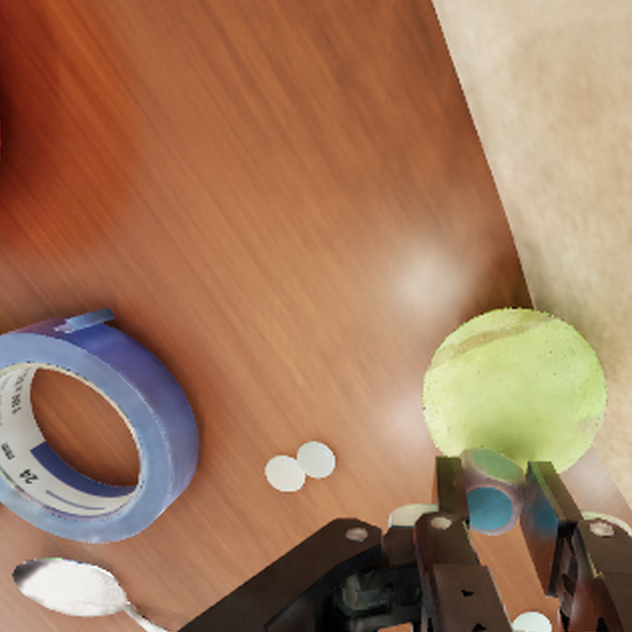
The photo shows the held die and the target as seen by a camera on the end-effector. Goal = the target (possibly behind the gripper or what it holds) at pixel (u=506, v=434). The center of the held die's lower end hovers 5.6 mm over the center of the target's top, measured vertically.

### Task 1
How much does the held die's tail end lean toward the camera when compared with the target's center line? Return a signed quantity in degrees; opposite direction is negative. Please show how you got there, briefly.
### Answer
Leading end at (483, 474)
10 mm back along its center line: (486, 489)
If it were straight, that would be at (479, 490)
The difference has a component of 1.6 px toward the camera
At about 2.84 px/mm, that's 1.6 / 2.84 = 0.6 mm
Its tail end leans asin(0.6 / 10) = 3° that way, so its leading end points away from the camera
So: 3

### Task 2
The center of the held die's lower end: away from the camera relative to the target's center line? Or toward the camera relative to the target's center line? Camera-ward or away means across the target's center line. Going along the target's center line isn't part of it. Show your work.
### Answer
Leading end at (483, 474), target at (506, 434)
Gap along the axis ≈ 5.6 mm
Pushed straight on, it lands at (484, 465)
Its miss has a component of 34.9 px away from the camera
Scale that way ≈ 2.78 px/mm
Offset = 34.9 / 2.78 = 12.6 mm
So: away

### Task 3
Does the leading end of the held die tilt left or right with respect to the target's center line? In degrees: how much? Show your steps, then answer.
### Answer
Leading end at (483, 474)
10 mm back along its center line: (486, 489)
If it were straight, that would be at (479, 490)
The difference has a component of 6.5 px right
At about 3.36 px/mm, that's 6.5 / 3.36 = 1.9 mm
Its tail end leans asin(1.9 / 10) = 11° that way, so its leading end points left
So: left, 11 degrees
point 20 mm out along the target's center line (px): (502, 464)
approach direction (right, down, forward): [0.22, -0.44, 0.87]
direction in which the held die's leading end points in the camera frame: [0.03, -0.41, 0.91]
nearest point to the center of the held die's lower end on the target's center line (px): (505, 441)
